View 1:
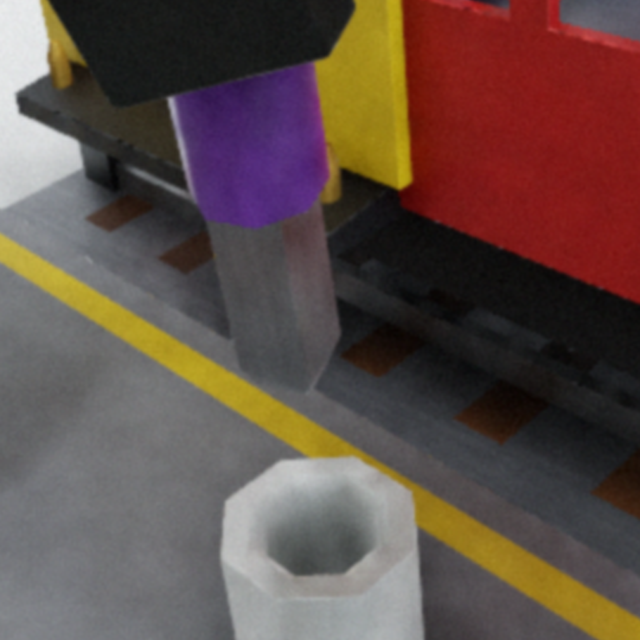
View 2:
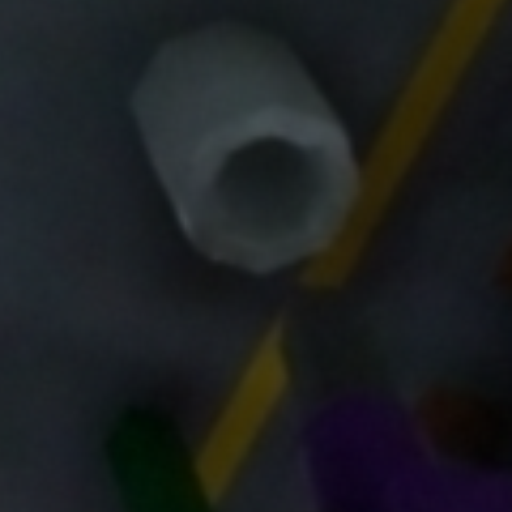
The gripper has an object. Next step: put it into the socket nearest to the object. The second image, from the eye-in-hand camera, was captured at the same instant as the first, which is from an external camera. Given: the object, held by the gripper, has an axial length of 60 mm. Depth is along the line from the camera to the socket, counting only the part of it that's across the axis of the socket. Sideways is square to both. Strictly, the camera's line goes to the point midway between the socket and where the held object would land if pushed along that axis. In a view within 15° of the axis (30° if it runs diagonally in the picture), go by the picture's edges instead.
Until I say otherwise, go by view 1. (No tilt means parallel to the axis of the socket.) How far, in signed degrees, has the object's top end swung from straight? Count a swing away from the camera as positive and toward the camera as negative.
-7°
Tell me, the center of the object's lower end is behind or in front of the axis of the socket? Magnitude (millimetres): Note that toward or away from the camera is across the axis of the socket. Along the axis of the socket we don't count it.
In front, 2.2 mm
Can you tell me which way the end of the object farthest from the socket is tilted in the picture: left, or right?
Left
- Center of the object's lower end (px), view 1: (294, 371)
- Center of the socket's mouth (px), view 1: (317, 522)
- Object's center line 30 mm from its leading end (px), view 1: (249, 131)
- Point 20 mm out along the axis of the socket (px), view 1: (300, 387)
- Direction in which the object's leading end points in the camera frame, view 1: [0.17, 0.77, 0.62]
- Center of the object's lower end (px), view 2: (313, 305)
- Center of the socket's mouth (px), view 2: (270, 190)
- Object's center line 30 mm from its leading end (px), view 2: (373, 482)
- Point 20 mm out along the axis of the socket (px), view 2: (321, 280)
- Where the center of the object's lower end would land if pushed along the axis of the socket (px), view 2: (252, 195)
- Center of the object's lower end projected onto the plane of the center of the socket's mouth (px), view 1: (315, 537)
